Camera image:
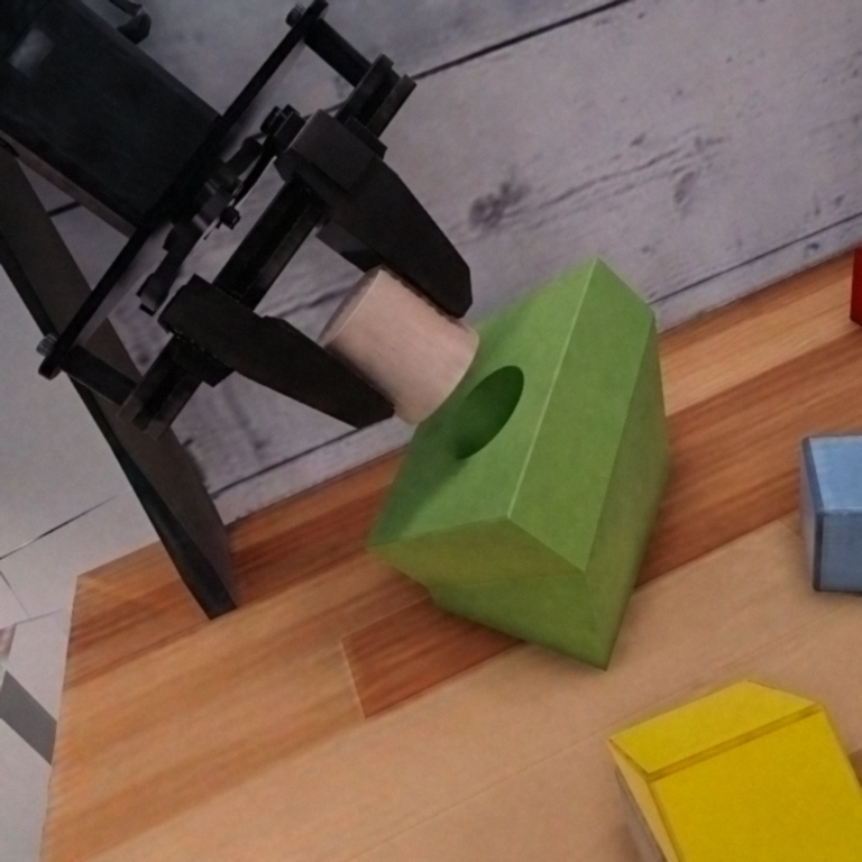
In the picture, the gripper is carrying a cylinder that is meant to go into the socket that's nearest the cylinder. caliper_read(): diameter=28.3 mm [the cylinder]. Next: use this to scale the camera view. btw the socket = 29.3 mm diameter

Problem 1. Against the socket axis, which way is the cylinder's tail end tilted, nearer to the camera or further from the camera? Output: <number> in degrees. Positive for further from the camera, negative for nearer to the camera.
4
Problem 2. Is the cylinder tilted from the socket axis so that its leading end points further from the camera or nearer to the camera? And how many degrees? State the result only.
nearer, 4 degrees
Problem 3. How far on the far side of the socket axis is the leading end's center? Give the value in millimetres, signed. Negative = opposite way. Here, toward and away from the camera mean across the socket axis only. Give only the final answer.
-2
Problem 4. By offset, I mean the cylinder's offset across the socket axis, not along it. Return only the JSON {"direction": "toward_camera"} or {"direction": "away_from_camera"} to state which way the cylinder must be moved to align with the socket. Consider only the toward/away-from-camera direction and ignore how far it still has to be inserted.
{"direction": "away_from_camera"}
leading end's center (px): (442, 378)
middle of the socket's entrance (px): (482, 412)
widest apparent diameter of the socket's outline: 114 px
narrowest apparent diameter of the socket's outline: 47 px
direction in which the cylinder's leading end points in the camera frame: [0.77, 0.56, 0.31]
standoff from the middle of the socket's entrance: 15 mm
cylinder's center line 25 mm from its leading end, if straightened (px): (362, 317)
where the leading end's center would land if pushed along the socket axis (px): (486, 413)
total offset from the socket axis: 2 mm
